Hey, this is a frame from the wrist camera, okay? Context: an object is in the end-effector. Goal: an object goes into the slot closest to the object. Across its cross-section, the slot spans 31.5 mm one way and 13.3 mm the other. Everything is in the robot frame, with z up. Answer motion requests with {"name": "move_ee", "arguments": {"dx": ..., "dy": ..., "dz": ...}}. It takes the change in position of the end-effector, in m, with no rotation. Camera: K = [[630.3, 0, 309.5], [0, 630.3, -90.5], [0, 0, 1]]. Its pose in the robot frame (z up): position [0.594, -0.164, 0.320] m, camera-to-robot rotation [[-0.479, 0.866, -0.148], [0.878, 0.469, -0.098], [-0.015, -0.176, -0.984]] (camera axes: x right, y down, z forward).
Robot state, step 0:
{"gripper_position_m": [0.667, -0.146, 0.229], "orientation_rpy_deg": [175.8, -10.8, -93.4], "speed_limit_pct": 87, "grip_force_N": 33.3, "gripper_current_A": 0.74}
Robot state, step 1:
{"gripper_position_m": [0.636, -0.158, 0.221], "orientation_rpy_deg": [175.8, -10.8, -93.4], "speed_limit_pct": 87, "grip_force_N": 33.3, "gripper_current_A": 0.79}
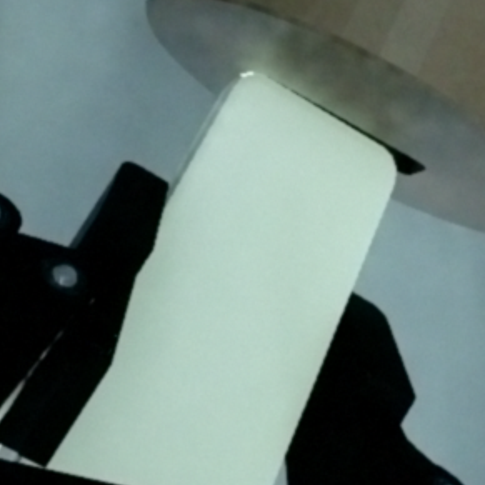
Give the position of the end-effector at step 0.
[0.667, -0.146, 0.229]

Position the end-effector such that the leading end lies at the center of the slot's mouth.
{"name": "move_ee", "arguments": {"dx": 0.001, "dy": 0.004, "dz": -0.005}}

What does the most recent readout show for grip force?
33.3 N

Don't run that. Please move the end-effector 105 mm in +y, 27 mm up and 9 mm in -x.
{"name": "move_ee", "arguments": {"dx": -0.009, "dy": 0.105, "dz": 0.027}}
